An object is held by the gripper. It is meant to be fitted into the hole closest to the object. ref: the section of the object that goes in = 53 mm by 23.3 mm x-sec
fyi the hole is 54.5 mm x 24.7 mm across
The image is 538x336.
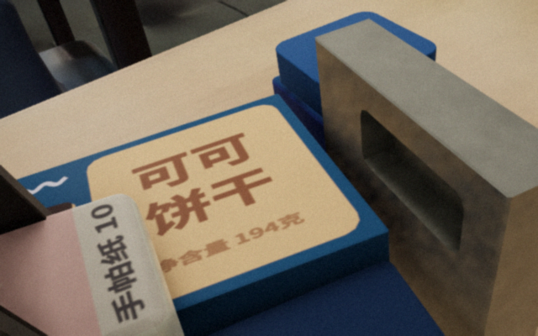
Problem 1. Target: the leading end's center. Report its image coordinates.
(159, 266)
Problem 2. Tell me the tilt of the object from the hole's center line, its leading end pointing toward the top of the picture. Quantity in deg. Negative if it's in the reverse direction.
-1
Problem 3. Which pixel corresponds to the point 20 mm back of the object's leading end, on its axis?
(94, 293)
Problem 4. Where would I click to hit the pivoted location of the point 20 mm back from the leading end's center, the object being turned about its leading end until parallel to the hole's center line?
(94, 293)
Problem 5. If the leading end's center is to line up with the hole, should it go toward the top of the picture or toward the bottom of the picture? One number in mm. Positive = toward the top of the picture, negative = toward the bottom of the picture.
-3.9
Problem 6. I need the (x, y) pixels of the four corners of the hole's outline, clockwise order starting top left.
(359, 105), (465, 199), (458, 259), (362, 160)
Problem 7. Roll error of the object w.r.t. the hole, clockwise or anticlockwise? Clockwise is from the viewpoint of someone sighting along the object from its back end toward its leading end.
Clockwise
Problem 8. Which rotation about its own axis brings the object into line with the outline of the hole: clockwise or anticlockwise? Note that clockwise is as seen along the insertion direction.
Anticlockwise
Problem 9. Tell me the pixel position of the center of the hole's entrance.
(405, 176)
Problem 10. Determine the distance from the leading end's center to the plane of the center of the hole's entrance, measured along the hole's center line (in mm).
81.1
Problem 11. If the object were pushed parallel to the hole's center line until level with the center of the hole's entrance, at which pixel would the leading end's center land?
(389, 170)
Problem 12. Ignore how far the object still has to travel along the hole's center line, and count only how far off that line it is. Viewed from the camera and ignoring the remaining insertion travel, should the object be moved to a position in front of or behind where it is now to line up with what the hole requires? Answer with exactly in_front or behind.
in_front
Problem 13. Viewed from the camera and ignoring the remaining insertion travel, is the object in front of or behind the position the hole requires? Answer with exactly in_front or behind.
behind
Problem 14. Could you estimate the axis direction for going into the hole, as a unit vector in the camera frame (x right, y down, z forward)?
[0.91, -0.36, 0.22]
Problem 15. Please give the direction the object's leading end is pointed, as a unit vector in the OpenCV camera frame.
[0.91, -0.35, 0.21]
